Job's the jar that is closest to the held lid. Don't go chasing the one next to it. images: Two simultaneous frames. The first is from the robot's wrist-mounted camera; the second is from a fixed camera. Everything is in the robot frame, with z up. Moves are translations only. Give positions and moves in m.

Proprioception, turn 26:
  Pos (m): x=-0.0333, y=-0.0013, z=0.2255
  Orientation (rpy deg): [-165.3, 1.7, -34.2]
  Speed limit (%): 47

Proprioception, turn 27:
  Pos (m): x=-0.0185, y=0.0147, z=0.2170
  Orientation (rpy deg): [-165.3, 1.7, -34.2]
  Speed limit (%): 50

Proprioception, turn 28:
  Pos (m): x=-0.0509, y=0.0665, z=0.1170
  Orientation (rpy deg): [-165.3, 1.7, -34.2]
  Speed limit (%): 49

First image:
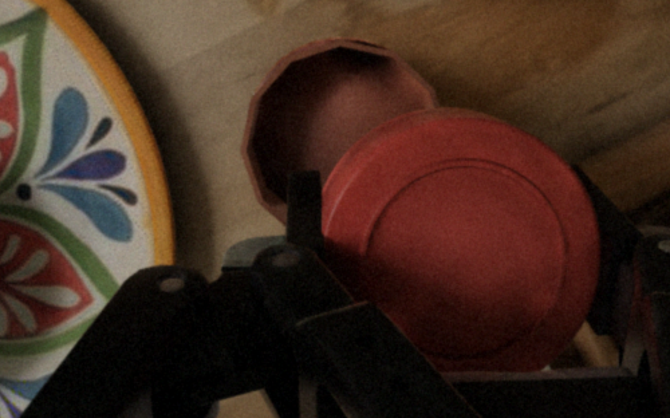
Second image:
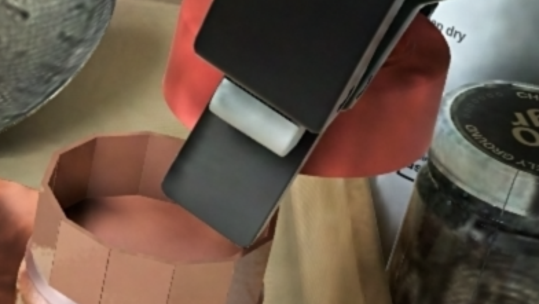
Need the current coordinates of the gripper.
x=-0.0509, y=0.0665, z=0.1170
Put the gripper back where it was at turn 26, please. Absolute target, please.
x=-0.0333, y=-0.0013, z=0.2255
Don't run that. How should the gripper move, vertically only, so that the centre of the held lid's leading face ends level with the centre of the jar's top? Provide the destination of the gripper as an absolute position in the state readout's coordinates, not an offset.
x=-0.0509, y=0.0665, z=0.0976
